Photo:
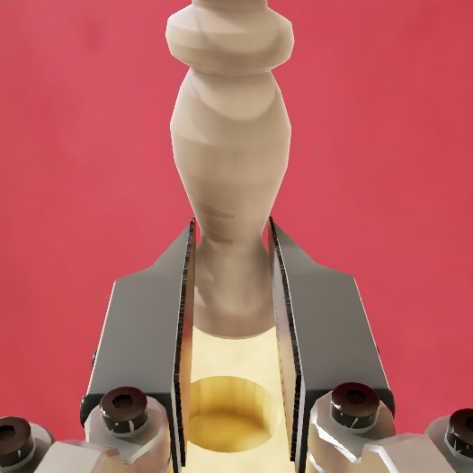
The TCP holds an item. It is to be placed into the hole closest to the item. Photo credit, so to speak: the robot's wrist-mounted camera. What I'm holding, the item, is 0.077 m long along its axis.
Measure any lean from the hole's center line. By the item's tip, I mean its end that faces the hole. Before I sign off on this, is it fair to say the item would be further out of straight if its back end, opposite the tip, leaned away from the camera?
Yes

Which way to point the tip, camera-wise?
Away from the camera.

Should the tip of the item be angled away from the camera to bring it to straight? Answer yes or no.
yes

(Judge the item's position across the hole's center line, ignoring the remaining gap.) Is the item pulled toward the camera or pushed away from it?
pushed

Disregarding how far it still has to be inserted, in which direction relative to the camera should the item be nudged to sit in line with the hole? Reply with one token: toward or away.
toward
